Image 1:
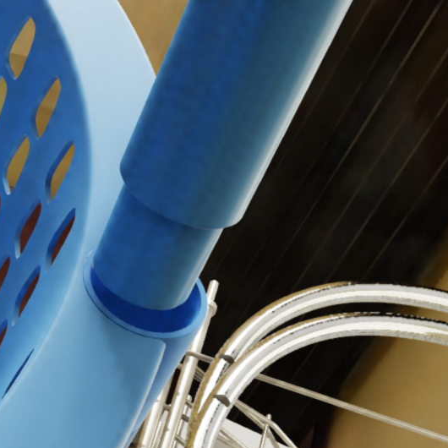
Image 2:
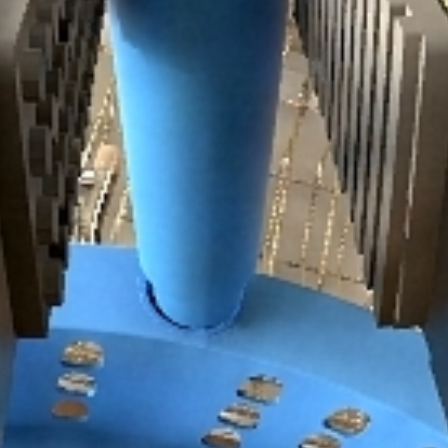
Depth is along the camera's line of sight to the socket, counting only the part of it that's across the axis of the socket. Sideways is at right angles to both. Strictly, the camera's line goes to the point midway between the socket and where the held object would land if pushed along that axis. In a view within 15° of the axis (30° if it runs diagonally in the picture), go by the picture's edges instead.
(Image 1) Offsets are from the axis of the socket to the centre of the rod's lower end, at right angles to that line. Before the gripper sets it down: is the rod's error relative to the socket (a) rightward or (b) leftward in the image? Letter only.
b

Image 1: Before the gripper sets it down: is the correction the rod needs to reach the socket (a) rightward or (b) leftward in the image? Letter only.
a

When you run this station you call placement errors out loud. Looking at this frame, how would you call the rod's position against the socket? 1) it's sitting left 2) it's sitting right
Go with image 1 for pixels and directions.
1

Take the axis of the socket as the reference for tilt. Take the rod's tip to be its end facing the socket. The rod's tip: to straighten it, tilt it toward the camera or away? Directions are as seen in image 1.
Away, by 10°.

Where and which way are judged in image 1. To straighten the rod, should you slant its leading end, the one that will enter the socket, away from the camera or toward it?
away

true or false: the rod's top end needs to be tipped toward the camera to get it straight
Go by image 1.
true

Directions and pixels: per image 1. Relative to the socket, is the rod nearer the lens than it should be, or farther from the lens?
Nearer

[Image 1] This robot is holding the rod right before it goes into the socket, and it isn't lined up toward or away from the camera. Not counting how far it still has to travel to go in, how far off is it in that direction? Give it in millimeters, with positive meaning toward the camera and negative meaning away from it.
+1 mm
